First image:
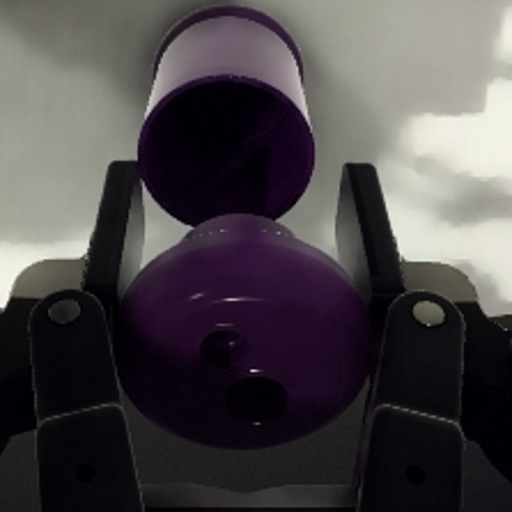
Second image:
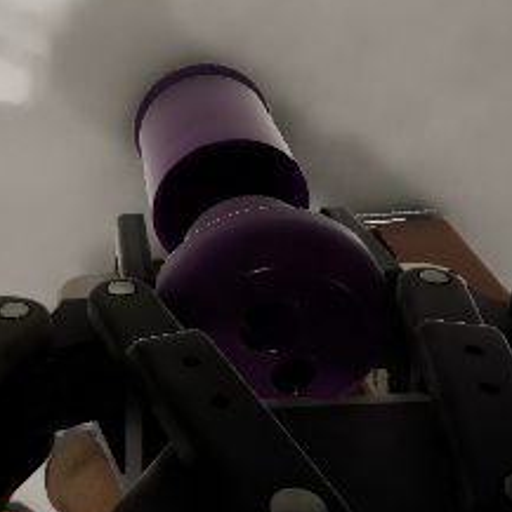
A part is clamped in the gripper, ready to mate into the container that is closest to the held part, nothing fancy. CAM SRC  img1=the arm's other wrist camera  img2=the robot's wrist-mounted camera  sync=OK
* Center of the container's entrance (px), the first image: (226, 159)
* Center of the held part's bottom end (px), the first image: (239, 273)
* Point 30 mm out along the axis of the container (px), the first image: (224, 227)
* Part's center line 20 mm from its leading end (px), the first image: (242, 339)
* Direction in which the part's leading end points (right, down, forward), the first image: [0.00, -0.53, 0.85]
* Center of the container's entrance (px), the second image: (231, 210)
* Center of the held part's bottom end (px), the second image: (247, 252)
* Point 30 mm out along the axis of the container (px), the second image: (255, 279)
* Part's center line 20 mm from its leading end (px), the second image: (266, 312)
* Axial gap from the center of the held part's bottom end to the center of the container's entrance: 33 mm
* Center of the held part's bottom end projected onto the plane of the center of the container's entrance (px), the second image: (221, 179)
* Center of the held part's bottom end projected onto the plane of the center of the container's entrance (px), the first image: (239, 194)

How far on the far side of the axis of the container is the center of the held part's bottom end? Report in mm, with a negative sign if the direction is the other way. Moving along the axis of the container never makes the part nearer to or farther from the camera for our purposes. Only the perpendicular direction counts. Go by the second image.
-10

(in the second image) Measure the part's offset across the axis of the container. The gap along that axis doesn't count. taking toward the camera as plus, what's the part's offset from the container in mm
+10 mm

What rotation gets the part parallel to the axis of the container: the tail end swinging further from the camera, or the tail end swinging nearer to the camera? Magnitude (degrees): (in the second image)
0.5° further
